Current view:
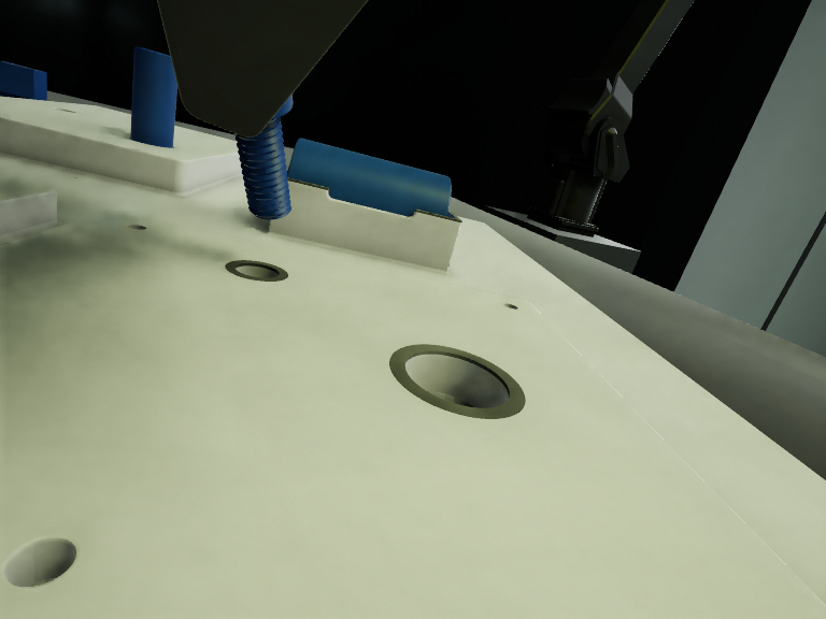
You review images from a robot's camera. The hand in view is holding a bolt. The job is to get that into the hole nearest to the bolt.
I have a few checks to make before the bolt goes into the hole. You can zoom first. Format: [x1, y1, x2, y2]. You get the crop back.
[140, 110, 400, 370]
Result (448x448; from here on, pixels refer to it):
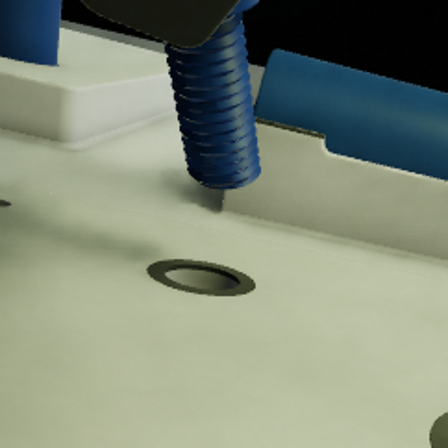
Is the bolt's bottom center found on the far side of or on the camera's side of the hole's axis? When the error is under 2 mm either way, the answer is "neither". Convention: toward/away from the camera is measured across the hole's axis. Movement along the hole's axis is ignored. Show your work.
Bottom at [225, 171], hole at [202, 276]
Gap along the axis ≈ 13.2 mm
Pushed straight in, it lands at [209, 277]
Its miss has a component of 0.4 px away from the camera
Scale that way ≈ 2.59 px/mm
Offset = 0.4 / 2.59 = 0.2 mm
Answer: neither
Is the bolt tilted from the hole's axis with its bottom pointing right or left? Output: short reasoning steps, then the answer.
Bottom at [225, 171]
10 mm back along its center line: [212, 91]
If it were straight, that would be at [238, 83]
The difference has a component of 23.7 px left
At about 9.71 px/mm, that's 23.7 / 9.71 = 2.4 mm
Its back end leans asin(2.4 / 10) = 14° that way, so its bottom points right
Answer: Right
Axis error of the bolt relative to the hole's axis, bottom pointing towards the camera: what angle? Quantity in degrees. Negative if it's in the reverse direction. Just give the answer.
-23
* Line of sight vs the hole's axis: 72°
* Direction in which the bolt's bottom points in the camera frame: [-0.09, 0.70, 0.71]
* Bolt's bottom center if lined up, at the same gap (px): [218, 170]
